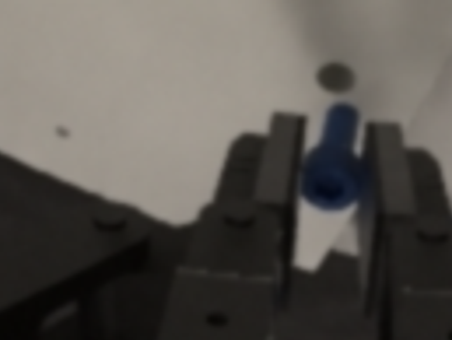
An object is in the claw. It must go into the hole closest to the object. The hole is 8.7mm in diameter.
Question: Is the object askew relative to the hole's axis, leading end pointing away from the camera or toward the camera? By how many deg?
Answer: Away, 11 degrees
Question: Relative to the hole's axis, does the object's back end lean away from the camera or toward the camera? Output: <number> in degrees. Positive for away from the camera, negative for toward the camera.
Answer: -11
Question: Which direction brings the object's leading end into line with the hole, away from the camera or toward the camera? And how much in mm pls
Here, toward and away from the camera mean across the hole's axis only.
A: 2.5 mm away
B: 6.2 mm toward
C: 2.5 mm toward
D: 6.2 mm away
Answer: B
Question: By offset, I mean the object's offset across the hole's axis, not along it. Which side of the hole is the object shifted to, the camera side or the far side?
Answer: The far side, 6.2 mm.
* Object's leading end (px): [343, 116]
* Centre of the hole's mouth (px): [336, 79]
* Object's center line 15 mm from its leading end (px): [335, 154]
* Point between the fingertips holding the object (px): [331, 176]
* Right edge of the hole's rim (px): [355, 82]
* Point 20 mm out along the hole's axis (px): [325, 141]
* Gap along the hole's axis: 5.3 mm
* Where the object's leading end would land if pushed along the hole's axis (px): [345, 100]
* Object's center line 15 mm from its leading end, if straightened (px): [336, 164]
